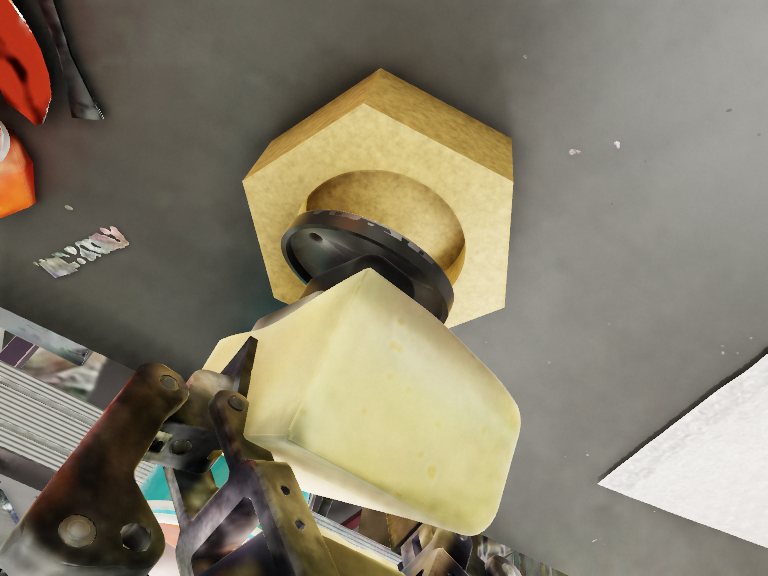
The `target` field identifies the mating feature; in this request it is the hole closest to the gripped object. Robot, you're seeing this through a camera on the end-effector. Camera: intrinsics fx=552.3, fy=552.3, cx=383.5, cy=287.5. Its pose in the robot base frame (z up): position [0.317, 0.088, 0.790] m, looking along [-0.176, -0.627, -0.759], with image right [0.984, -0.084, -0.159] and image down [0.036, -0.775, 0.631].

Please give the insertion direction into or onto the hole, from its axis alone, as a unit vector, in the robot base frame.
[0.00, 0.00, -1.00]
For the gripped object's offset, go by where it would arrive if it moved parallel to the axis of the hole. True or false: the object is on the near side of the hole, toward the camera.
True
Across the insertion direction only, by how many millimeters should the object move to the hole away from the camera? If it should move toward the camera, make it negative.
+2.9 mm
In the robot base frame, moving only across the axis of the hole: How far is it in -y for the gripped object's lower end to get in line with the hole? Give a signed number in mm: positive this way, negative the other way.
3.1
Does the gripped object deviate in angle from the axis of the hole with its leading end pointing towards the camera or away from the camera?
towards
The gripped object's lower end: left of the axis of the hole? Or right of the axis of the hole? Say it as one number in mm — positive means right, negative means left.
-1.0
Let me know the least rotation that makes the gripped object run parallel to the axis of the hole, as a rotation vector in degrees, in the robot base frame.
[-19, 17, 0]
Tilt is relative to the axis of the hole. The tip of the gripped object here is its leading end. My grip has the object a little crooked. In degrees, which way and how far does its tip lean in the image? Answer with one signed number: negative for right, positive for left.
-10°
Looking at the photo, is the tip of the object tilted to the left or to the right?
To the right.
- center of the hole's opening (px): [378, 247]
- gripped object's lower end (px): [369, 269]
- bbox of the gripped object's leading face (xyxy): [289, 208, 454, 318]
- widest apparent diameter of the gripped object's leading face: 181 px
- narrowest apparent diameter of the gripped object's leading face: 81 px
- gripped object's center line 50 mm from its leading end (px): [310, 384]
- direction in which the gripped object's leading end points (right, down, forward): [0.40, -0.81, 0.43]
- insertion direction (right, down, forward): [0.16, -0.63, 0.76]
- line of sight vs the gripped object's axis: 64 deg
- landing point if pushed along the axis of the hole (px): [378, 241]
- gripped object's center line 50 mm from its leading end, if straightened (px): [341, 365]
